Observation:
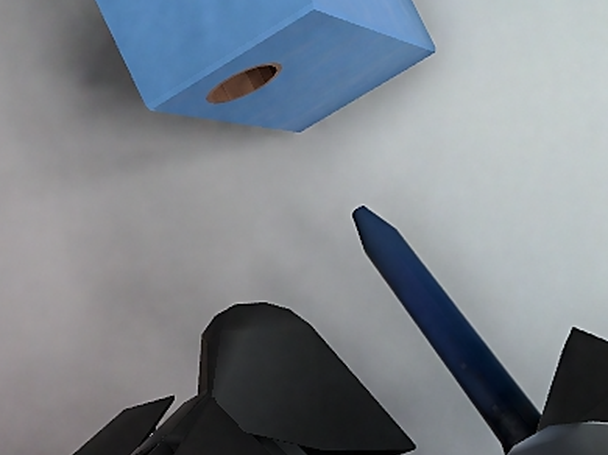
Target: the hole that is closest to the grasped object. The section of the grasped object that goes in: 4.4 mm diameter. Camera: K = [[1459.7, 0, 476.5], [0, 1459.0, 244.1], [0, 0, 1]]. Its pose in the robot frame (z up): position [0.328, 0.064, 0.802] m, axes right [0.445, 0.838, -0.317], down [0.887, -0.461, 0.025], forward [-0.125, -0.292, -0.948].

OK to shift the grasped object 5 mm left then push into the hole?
No. Tilt the grasped object's tail end 10° left and 10° farther from the camera, pivoting on its leading end. Then make that move, and guide it straight in.
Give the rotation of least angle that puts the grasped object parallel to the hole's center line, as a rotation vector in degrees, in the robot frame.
[0, 6, -13]
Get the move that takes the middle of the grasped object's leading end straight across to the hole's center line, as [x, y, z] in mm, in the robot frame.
[0.0, -4.3, 1.5]
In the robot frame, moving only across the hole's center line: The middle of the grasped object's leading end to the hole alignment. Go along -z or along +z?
+z
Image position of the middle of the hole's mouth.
[244, 83]
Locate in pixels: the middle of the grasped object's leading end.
[358, 210]
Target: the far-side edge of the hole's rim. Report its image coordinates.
[249, 92]
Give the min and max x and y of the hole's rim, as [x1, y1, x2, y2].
[211, 65, 277, 101]
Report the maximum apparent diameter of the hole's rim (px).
71 px
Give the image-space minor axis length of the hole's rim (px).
21 px
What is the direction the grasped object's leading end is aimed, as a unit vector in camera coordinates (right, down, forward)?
[-0.59, -0.76, 0.29]
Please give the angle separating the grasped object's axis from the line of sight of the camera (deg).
70°
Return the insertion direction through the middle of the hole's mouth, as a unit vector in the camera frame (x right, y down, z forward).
[-0.44, -0.89, 0.13]
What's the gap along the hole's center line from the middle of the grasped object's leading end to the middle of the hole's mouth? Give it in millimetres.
17 mm
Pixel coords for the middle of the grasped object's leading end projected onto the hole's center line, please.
[316, 231]
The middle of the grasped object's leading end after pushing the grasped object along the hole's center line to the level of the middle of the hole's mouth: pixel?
[285, 63]
